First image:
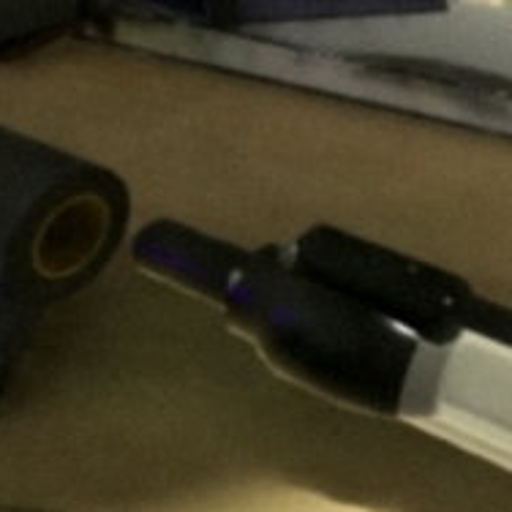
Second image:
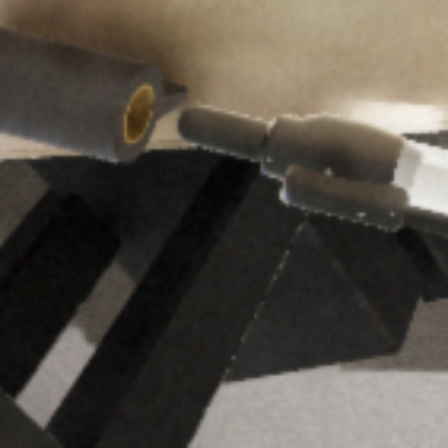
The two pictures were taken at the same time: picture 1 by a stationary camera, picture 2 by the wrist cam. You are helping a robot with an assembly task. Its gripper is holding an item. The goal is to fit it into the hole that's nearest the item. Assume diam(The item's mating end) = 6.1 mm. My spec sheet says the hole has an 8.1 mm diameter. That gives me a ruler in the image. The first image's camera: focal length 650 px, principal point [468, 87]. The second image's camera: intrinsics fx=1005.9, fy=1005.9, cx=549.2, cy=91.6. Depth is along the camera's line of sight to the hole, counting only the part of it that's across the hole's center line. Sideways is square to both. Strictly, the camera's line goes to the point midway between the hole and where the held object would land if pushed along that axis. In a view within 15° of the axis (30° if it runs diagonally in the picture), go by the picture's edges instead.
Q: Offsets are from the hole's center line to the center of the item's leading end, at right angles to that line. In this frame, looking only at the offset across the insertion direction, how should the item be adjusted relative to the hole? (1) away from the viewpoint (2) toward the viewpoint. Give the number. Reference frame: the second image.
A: 1

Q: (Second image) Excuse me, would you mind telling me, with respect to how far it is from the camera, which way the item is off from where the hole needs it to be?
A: Too near the camera

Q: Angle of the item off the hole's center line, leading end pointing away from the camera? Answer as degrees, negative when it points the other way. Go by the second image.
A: 0

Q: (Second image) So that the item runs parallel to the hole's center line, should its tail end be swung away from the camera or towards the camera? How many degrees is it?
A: 0°
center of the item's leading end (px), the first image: [146, 239]
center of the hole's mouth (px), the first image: [73, 235]
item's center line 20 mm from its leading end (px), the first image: [306, 309]
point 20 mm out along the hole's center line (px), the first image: [227, 303]
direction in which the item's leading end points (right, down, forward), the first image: [-0.92, -0.28, 0.27]
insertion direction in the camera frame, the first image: [-0.92, -0.28, 0.26]
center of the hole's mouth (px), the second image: [139, 114]
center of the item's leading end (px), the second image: [182, 121]
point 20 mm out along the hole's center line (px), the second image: [268, 146]
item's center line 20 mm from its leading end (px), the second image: [314, 154]
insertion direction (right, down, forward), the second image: [-0.97, -0.24, 0.01]
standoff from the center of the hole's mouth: 7.5 mm
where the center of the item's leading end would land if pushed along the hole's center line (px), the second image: [133, 108]
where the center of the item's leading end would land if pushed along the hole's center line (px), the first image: [92, 216]
